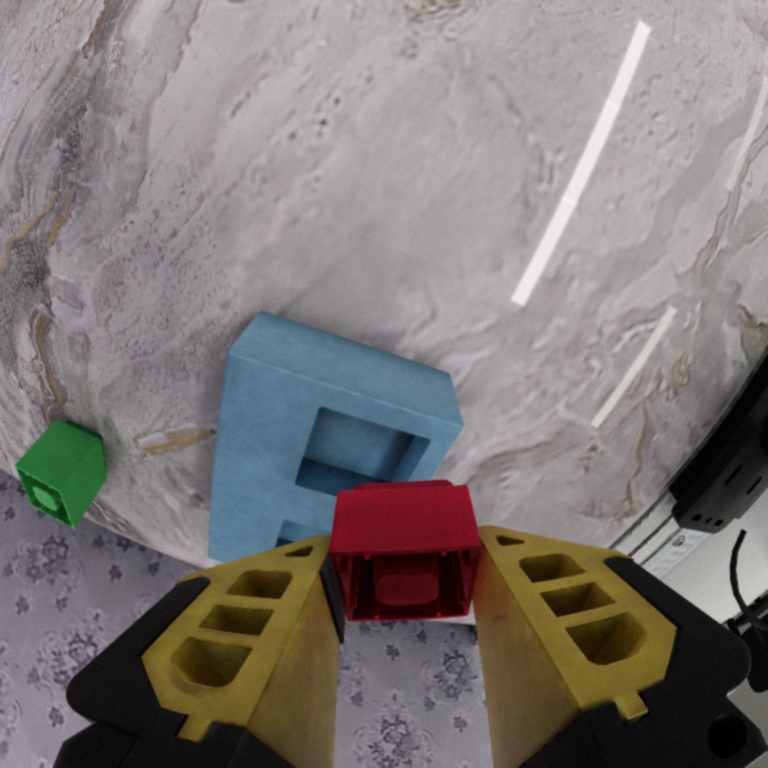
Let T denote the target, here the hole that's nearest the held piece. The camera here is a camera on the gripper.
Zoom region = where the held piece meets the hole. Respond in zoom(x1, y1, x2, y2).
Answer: zoom(270, 290, 670, 690)
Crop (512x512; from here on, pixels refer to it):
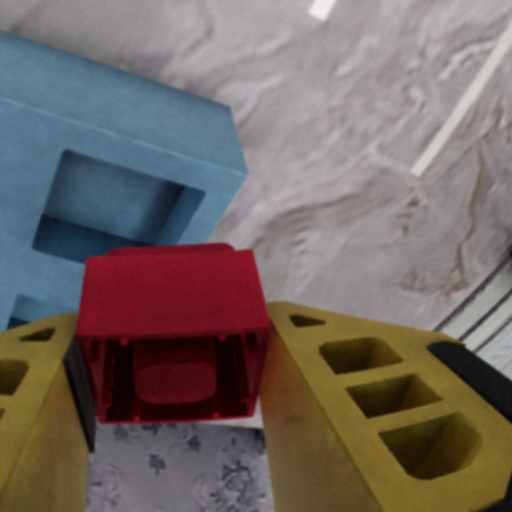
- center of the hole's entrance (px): [113, 223]
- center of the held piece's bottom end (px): [171, 289]
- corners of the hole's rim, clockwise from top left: [63, 148], [207, 191], [153, 281], [30, 249]
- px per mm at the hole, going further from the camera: 2.9
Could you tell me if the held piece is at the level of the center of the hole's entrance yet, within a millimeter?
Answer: no
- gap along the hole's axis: 22 mm
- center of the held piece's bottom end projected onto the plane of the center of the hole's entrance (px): [168, 220]
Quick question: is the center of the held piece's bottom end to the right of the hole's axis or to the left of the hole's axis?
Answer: right
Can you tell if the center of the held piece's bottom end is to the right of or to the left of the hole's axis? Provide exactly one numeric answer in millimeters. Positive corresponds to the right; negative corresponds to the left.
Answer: 14
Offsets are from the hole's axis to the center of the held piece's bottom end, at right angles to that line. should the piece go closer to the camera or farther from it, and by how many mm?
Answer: farther from the camera, 1 mm
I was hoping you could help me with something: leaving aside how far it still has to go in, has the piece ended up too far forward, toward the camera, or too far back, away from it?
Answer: forward
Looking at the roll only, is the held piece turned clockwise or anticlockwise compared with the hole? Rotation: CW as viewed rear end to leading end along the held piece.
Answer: anticlockwise
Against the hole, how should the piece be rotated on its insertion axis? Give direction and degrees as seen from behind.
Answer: Clockwise 24.2°
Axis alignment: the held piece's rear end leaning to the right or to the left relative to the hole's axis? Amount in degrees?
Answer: 0.3° left
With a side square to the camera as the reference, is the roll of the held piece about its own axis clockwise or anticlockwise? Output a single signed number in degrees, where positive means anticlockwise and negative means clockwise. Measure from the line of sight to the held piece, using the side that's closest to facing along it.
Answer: 0.1
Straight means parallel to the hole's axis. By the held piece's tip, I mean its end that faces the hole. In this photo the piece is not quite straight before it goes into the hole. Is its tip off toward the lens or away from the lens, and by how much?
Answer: Away from the lens, 4.1°
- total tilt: 4.1°
